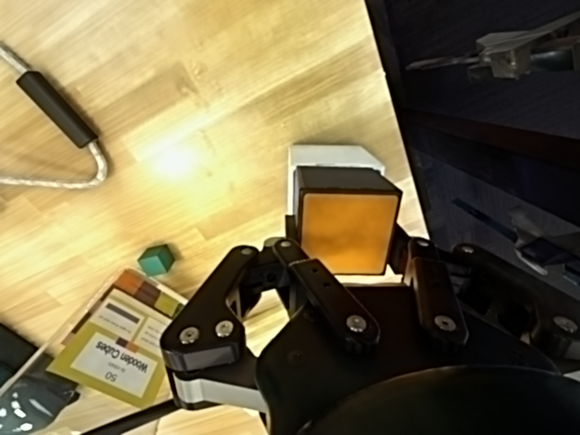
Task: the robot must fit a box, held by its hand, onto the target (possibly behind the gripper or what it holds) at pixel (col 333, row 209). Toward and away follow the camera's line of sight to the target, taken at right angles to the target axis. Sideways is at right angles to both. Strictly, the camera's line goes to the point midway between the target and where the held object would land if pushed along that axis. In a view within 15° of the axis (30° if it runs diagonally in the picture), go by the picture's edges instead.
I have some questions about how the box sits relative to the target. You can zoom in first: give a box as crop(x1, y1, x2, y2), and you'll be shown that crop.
crop(210, 80, 430, 300)
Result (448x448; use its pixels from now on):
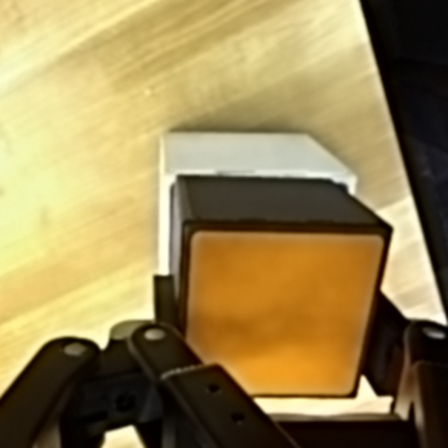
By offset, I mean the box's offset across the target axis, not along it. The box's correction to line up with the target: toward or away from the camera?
Away
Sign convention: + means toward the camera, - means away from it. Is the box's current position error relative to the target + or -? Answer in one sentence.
The error is +.
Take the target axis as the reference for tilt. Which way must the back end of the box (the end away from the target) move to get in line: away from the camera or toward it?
Away from the camera
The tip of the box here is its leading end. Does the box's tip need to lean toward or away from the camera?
It needs to lean toward the camera.
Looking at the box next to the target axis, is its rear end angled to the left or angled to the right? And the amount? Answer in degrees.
right, 1 deg
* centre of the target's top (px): [252, 263]
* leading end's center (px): [246, 248]
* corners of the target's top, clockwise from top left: [162, 172], [359, 175], [328, 340], [160, 339]
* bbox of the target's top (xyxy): [160, 172, 359, 340]
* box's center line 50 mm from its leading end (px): [274, 312]
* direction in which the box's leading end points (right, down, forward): [-0.01, -0.41, 0.91]
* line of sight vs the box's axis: 23 deg
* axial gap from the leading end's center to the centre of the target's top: 9.8 mm
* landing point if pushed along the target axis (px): [242, 237]
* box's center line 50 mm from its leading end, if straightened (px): [273, 320]
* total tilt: 3 deg
